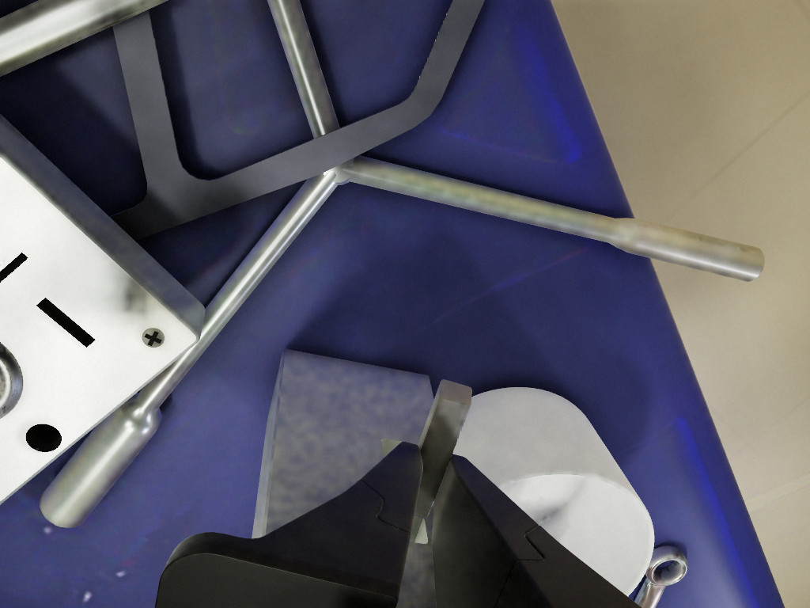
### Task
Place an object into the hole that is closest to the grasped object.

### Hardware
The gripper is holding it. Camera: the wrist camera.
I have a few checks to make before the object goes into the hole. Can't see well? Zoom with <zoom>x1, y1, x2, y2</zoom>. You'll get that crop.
<zoom>310, 370, 540, 600</zoom>
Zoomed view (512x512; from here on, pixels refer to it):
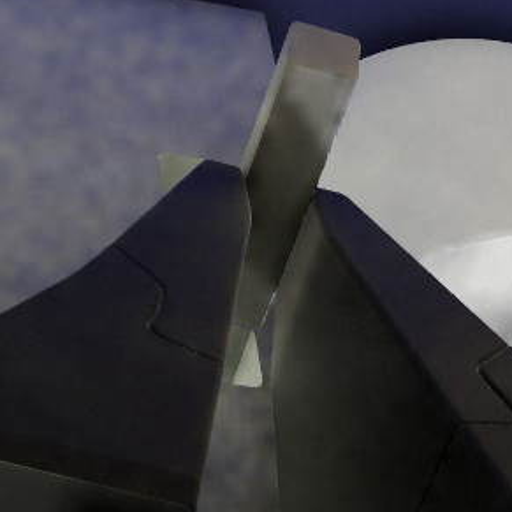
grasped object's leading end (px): [232, 298]
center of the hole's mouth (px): [218, 351]
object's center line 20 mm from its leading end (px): [286, 152]
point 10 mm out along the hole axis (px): [244, 276]
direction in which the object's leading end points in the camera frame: [-0.26, 0.84, 0.48]
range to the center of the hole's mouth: 17.6 cm
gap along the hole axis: 3.8 mm
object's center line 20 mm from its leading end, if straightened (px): [286, 143]
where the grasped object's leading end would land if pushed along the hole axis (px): [222, 325]
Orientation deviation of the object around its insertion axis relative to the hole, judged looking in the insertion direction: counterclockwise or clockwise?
clockwise
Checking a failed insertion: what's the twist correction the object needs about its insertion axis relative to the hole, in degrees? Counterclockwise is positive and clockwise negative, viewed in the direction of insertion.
10.7°
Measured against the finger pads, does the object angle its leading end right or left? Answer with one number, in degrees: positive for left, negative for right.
0.0
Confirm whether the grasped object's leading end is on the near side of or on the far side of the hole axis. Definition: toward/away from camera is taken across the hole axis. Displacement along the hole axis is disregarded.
far side
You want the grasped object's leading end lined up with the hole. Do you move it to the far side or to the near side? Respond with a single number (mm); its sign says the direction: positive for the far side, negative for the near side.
-4.0
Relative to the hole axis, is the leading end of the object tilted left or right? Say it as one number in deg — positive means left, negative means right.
1.0
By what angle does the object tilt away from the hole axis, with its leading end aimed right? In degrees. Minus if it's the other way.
-1.0
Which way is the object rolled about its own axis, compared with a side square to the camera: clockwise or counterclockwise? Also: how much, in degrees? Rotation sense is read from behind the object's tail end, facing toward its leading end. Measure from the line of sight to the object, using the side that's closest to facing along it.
8.8° counterclockwise
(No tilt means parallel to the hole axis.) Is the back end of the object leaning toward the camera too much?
Yes
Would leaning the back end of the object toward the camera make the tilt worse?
Yes
